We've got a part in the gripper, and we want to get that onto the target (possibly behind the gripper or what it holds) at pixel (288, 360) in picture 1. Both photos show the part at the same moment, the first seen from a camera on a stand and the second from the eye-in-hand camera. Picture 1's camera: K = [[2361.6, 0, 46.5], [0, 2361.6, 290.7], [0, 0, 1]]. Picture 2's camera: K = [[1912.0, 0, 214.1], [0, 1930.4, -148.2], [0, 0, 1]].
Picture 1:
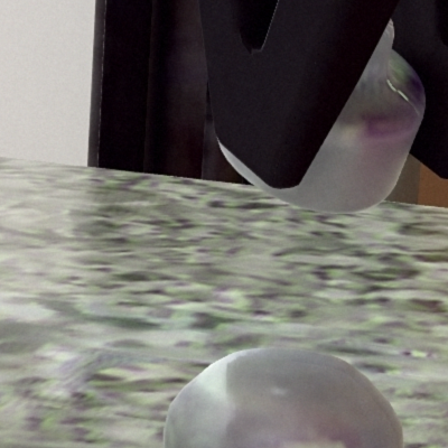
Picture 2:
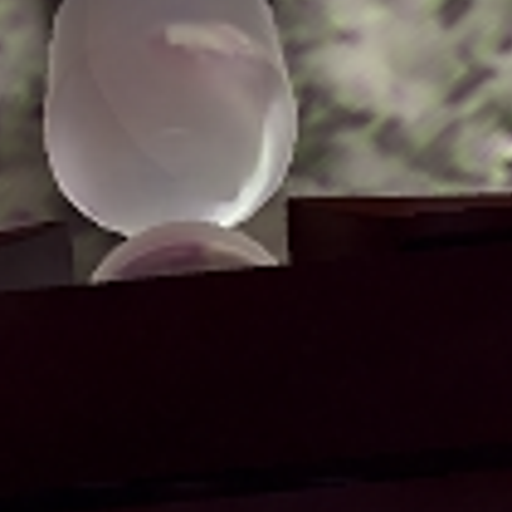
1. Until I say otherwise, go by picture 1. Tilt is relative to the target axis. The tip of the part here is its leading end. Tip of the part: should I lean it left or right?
Right.
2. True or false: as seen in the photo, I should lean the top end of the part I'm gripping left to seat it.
True
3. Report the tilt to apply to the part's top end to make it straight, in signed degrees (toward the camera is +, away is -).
-25°
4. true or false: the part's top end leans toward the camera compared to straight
true
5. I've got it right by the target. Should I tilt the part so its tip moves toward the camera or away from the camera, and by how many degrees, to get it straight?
Tip toward the camera, 25°
